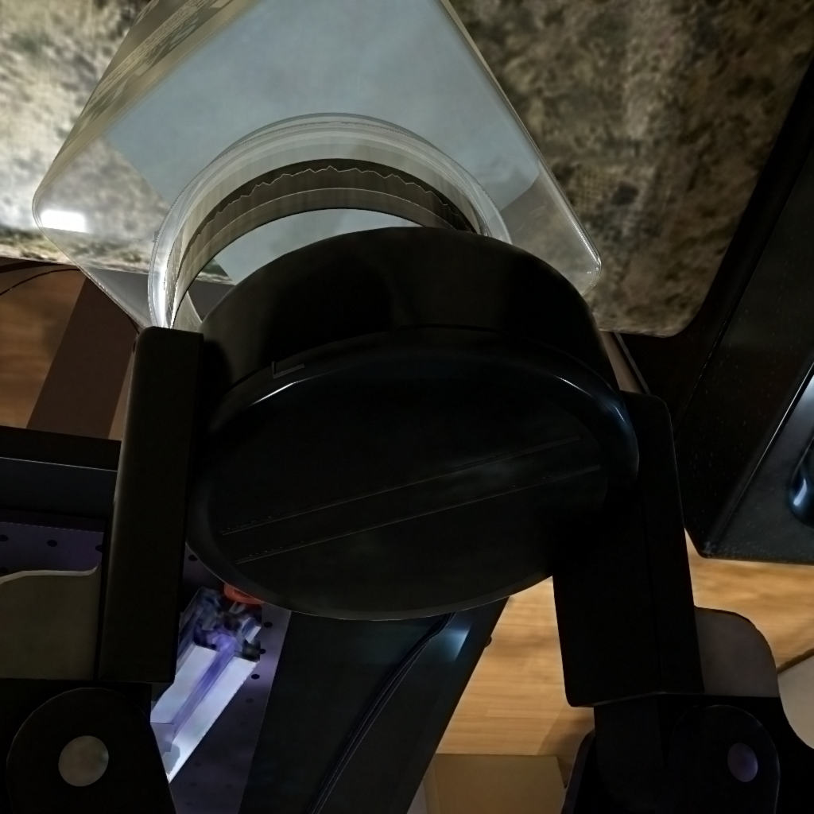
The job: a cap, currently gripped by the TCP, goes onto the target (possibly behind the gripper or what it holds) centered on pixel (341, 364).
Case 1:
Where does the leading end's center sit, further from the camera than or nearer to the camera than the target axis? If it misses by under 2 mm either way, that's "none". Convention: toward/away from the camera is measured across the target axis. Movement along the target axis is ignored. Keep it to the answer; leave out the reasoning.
none
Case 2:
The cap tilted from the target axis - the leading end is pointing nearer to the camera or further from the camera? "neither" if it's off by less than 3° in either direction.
Nearer
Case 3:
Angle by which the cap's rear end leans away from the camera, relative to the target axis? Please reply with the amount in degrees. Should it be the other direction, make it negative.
12
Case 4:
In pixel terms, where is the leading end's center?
(395,391)
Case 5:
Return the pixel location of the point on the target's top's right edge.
(518,344)
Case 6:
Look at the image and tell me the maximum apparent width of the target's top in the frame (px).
358 px
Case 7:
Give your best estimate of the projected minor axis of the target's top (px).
297 px
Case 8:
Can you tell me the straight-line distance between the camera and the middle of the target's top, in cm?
12.3 cm
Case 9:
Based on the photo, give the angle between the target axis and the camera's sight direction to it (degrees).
34°
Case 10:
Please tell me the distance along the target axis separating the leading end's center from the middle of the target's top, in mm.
6.9 mm
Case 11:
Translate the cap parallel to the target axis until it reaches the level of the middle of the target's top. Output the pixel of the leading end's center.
(390,362)
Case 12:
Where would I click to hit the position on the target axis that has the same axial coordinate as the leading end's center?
(343,394)
